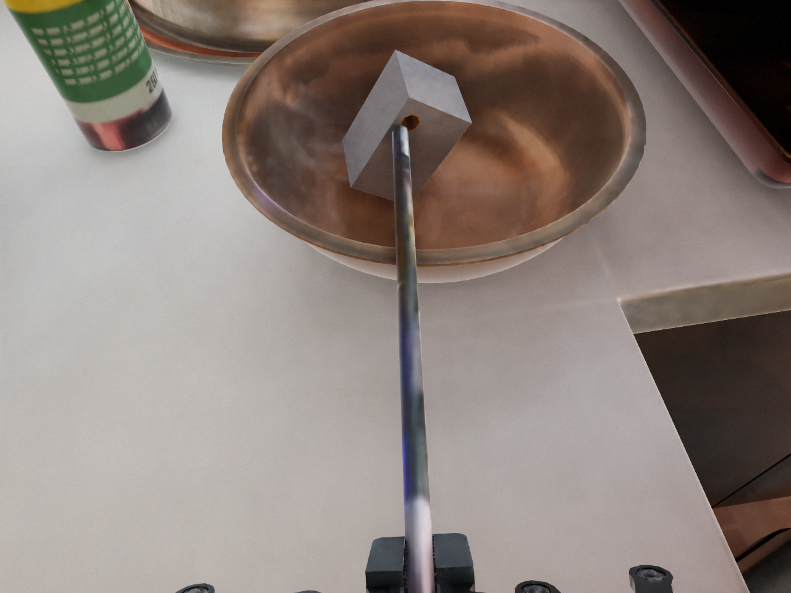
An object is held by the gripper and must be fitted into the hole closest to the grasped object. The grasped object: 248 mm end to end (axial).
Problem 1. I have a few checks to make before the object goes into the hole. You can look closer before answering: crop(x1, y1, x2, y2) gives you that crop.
crop(340, 90, 440, 190)
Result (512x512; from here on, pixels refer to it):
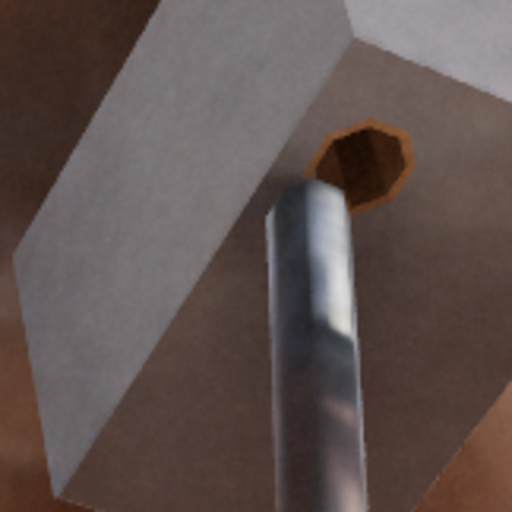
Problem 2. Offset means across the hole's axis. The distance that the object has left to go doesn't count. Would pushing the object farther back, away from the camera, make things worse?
Yes
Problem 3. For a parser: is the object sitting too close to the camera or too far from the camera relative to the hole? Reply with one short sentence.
It is too far from the camera.
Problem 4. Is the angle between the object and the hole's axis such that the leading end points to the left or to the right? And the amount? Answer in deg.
right, 5 deg
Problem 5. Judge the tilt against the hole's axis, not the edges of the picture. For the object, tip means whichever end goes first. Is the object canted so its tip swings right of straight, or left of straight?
Right
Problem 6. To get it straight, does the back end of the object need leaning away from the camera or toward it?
Away from the camera
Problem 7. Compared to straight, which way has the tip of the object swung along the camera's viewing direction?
Away from the camera
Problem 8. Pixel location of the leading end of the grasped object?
(308, 215)
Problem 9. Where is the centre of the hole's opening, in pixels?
(360, 168)
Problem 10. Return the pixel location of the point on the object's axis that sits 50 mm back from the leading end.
(320, 484)
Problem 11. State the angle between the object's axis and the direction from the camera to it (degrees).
26 deg
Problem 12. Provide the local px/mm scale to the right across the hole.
10.4
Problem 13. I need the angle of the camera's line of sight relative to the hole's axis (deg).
39 deg
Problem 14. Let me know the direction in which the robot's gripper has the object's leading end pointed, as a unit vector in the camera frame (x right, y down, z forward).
[-0.01, -0.67, 0.74]
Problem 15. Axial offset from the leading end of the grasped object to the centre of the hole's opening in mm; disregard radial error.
1.5 mm
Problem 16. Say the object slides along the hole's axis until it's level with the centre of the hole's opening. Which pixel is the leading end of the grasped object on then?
(305, 205)
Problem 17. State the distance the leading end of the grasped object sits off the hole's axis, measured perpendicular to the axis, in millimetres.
6.5 mm
